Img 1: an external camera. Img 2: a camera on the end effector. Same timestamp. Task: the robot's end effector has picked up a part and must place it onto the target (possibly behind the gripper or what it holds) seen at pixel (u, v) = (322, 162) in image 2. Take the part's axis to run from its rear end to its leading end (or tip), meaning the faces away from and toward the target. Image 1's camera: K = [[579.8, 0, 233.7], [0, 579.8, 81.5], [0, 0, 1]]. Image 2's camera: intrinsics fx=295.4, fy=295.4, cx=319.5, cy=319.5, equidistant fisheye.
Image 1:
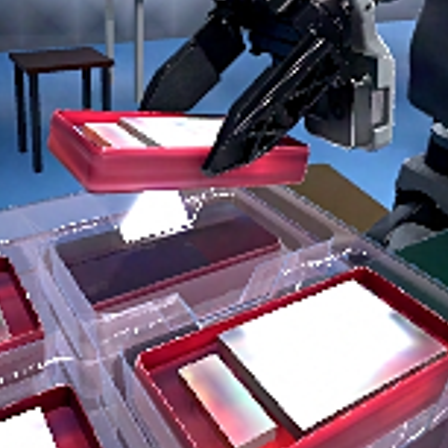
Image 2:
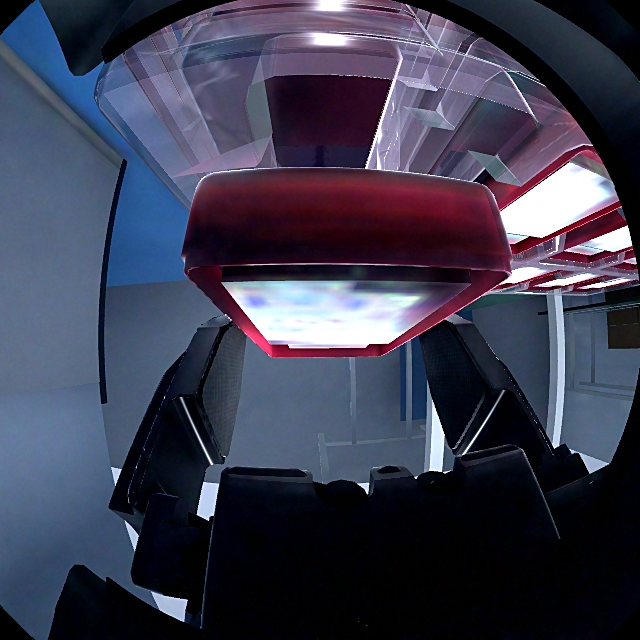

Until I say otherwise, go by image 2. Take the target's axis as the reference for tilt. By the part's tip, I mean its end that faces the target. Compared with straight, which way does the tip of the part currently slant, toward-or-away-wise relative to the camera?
Away from the camera
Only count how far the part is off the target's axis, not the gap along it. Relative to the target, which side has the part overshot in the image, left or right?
Right
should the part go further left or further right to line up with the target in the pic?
further left
